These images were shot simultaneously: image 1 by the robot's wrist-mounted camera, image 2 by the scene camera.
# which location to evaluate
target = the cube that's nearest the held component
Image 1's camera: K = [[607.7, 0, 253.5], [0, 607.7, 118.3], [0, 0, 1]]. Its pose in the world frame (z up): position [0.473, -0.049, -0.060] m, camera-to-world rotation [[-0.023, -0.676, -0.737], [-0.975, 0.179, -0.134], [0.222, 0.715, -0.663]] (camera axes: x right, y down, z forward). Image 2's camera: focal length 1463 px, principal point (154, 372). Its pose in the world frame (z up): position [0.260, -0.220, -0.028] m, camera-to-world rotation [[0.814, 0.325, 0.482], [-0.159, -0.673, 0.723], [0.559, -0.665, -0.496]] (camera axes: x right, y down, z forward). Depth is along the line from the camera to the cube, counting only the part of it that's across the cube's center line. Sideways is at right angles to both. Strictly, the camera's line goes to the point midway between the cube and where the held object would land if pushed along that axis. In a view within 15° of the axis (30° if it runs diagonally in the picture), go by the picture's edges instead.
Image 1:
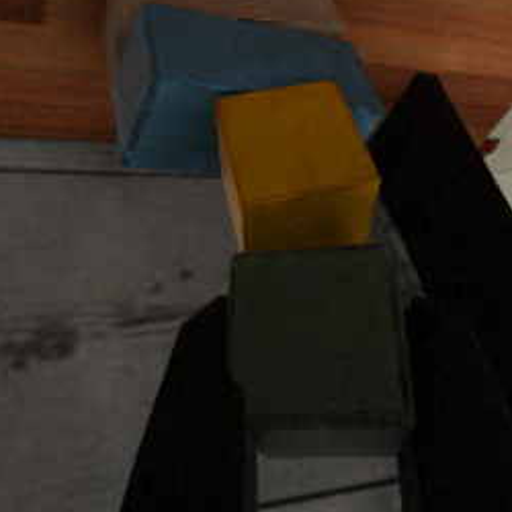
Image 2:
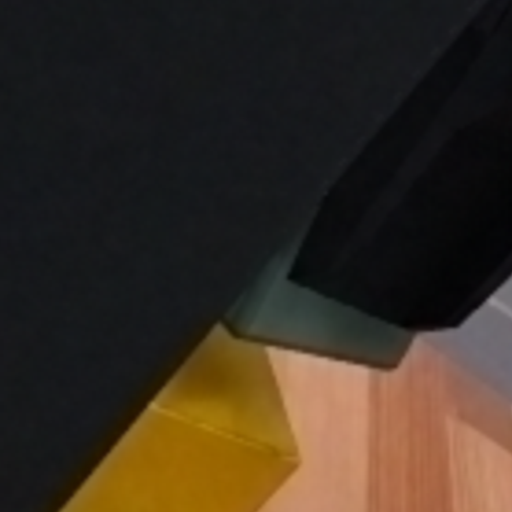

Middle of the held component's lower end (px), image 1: (320, 278)
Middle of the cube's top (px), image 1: (309, 232)
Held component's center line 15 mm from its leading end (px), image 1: (324, 358)
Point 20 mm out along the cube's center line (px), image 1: (340, 323)
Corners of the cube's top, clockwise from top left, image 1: (240, 207), (383, 178), (366, 253), (245, 280)
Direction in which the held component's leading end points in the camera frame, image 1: [0.03, -0.80, 0.60]
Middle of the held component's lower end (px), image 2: (261, 306)
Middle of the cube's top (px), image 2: (207, 362)
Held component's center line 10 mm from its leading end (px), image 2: (294, 243)
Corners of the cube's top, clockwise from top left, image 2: (110, 263), (264, 331), (308, 464), (140, 399)
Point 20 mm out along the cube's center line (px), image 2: (294, 262)
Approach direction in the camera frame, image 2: [-0.56, 0.66, 0.50]
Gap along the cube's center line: 11.1 mm
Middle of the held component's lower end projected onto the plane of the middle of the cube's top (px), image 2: (215, 360)
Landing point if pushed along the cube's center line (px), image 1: (304, 229)
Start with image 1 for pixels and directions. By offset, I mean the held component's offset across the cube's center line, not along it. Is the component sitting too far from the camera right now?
No
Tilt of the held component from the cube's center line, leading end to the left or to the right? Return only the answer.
Right
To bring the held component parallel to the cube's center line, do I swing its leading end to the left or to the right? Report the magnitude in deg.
15° left
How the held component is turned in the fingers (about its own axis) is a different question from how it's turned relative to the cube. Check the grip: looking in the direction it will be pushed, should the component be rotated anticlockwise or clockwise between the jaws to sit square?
It should be rotated clockwise between the jaws.
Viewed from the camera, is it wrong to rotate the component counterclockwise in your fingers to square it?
Yes
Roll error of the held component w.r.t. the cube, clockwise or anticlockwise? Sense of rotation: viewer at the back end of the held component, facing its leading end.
Anticlockwise
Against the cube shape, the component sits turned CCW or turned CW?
CCW
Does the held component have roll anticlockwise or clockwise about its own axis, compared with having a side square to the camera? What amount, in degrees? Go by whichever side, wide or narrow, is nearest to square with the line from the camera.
7° anticlockwise
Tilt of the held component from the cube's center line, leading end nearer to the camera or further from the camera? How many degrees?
2° nearer
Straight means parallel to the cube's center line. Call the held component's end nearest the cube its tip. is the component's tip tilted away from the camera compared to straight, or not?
no
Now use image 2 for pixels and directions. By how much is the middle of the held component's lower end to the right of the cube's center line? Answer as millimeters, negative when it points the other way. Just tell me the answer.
0.6
